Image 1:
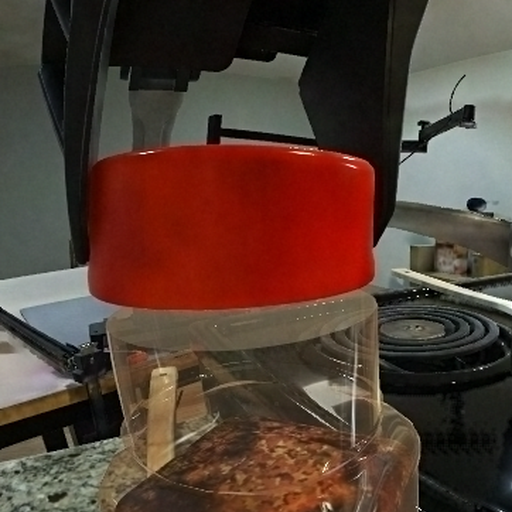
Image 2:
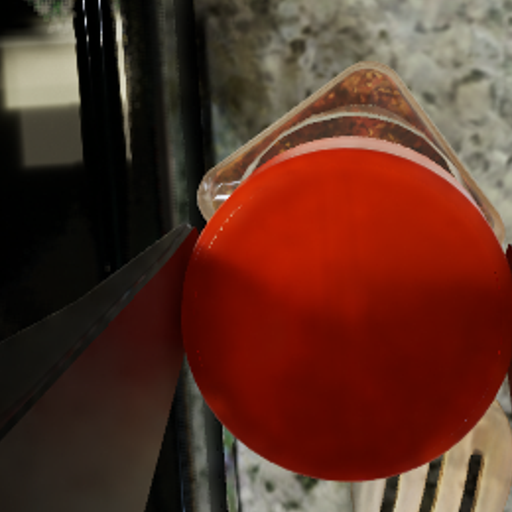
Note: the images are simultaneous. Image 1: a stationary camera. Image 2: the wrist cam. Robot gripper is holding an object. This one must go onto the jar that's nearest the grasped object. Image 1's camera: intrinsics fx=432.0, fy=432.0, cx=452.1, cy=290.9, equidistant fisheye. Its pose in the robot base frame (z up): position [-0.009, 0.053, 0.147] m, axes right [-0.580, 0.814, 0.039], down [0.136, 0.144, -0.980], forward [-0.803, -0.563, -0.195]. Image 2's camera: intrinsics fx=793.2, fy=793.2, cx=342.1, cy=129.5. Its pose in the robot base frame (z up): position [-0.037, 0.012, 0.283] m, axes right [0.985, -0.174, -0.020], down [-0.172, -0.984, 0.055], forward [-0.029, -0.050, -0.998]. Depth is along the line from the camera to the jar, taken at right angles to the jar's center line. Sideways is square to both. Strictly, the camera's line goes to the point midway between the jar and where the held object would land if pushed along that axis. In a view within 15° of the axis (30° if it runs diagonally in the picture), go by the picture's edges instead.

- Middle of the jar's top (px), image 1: [240, 303]
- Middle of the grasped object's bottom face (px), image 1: [231, 276]
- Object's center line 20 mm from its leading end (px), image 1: [231, 172]
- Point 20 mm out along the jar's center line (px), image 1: [237, 192]
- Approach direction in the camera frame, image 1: [-0.04, 0.98, 0.19]
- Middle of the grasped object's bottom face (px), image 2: [350, 286]
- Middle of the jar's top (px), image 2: [352, 247]
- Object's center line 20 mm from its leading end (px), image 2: [348, 316]
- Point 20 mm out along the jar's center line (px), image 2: [351, 271]
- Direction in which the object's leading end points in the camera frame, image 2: [0.03, -0.05, 1.00]
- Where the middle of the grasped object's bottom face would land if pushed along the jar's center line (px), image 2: [350, 281]
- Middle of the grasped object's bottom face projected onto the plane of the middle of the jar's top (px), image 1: [232, 296]
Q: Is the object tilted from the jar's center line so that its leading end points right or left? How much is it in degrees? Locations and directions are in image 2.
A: Right, 0.4°
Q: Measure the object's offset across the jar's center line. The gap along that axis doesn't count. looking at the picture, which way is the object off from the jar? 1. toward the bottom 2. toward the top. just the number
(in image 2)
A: 1
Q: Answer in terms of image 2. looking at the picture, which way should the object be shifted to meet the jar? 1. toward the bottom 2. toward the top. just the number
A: 2
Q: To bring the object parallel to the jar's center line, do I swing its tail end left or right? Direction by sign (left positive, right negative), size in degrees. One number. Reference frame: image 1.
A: 0.4
